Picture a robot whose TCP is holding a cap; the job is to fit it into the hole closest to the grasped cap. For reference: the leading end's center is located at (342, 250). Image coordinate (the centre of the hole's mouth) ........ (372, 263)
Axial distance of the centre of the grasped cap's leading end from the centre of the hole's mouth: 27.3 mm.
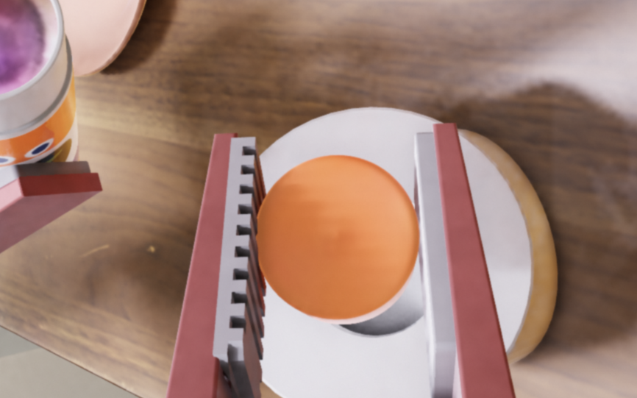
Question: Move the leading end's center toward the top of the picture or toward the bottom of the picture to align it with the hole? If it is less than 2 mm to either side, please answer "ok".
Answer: ok
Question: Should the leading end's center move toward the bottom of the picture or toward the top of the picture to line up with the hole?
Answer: Down
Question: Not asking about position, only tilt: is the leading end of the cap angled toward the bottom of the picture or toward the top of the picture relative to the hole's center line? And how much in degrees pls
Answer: Down, 2°
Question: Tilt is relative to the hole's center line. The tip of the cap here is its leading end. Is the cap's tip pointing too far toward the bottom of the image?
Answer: Yes
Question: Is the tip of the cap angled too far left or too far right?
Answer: Too far left
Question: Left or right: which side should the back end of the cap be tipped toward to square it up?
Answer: Left
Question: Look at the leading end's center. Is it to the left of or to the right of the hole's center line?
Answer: Left
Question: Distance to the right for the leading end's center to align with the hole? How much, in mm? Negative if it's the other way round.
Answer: 4.5
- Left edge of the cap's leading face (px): (269, 250)
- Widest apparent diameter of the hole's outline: 147 px
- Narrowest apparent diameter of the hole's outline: 145 px
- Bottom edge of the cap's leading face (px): (342, 324)
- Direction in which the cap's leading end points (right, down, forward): [0.04, 0.17, 0.98]
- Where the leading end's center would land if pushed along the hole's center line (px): (351, 257)
